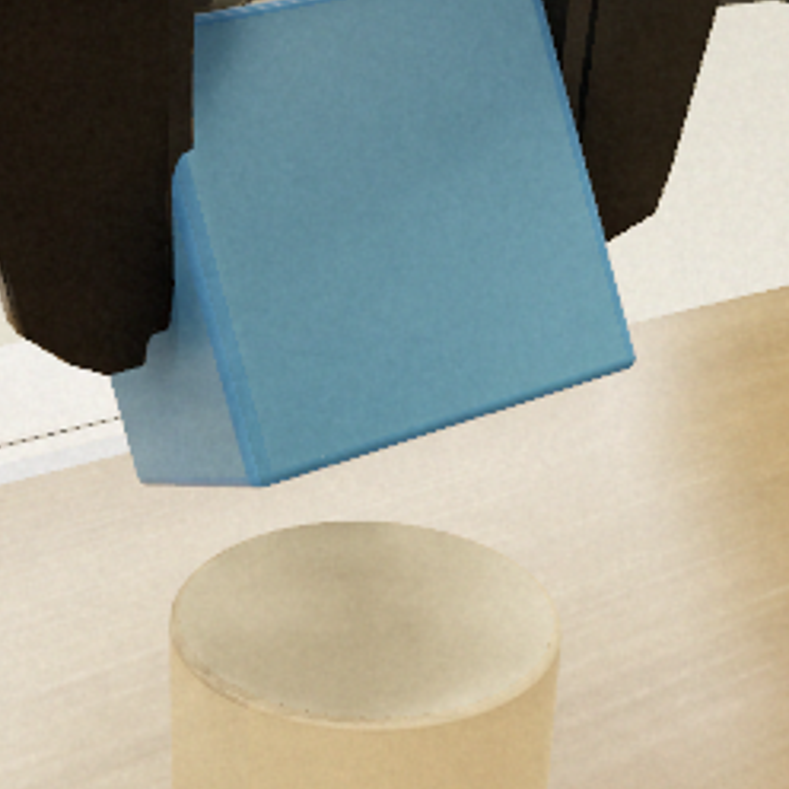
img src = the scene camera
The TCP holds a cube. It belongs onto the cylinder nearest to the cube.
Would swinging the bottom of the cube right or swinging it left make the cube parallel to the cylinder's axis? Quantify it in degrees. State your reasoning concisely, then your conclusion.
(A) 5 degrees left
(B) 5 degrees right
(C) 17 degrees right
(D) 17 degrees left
Bottom at [373, 430]
20 mm back along its center line: [298, 158]
If it were straight, that would be at [382, 157]
The difference has a component of 86.8 px left
At about 14.59 px/mm, that's 86.8 / 14.59 = 5.9 mm
Its upper end leans asin(5.9 / 20) = 17° that way, so its bottom points right
Final answer: D
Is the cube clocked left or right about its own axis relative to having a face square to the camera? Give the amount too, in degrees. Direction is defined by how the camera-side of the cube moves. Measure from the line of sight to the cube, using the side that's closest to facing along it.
right, 24 degrees
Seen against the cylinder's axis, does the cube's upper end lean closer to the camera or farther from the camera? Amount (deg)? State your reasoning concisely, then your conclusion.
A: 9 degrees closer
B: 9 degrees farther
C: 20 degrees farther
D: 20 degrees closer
If it were straight, the cube would be seen about 65° from end-on
It's seen about 85° from end-on
Its upper end leans 85 - 65 = 20° farther from the camera, so its bottom points closer to the camera
Final answer: C
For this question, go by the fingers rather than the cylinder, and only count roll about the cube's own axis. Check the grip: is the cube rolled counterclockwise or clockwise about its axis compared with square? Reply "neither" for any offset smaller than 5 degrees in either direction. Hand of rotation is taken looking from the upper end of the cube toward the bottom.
clockwise
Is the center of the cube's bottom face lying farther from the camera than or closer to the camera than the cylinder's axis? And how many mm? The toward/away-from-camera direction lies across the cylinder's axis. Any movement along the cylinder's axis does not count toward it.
farther, 0.7 mm
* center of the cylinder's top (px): [365, 609]
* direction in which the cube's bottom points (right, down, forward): [0.27, 0.96, 0.06]
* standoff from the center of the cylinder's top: 14.3 mm
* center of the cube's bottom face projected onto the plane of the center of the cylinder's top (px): [367, 604]
